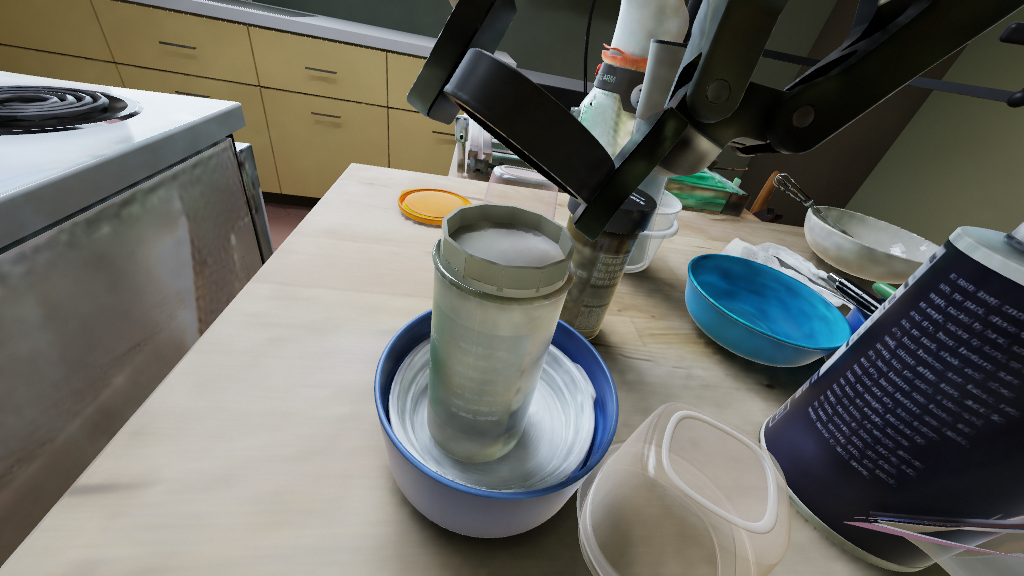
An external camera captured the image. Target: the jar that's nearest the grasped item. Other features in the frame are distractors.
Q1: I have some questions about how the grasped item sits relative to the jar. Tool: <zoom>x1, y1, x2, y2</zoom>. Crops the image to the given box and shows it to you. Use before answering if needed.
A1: <zoom>360, 50, 650, 340</zoom>
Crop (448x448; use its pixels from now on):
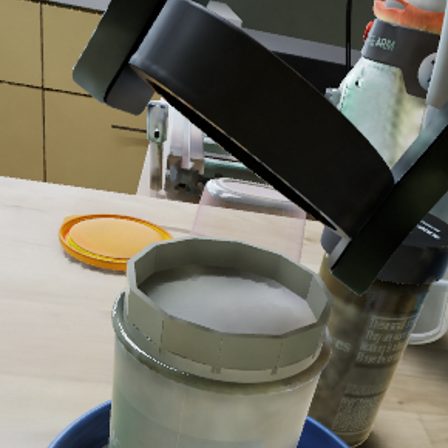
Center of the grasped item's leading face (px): (244, 159)
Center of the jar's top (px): (231, 280)
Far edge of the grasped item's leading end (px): (231, 155)
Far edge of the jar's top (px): (238, 239)
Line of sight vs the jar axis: 63°
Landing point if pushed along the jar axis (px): (222, 280)
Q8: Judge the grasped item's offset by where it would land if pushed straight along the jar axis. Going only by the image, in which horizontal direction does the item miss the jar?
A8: Leftward
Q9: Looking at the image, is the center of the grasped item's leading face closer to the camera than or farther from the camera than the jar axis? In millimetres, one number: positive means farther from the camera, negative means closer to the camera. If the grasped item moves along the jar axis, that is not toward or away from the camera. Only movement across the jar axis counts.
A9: -0.8
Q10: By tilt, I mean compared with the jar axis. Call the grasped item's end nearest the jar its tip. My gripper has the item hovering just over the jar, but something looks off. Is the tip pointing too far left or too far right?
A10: Too far left.
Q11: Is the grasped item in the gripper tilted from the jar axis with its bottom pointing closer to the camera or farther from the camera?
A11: Closer
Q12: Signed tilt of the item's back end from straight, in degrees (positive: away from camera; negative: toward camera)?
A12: +19°
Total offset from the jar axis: 1.9 mm
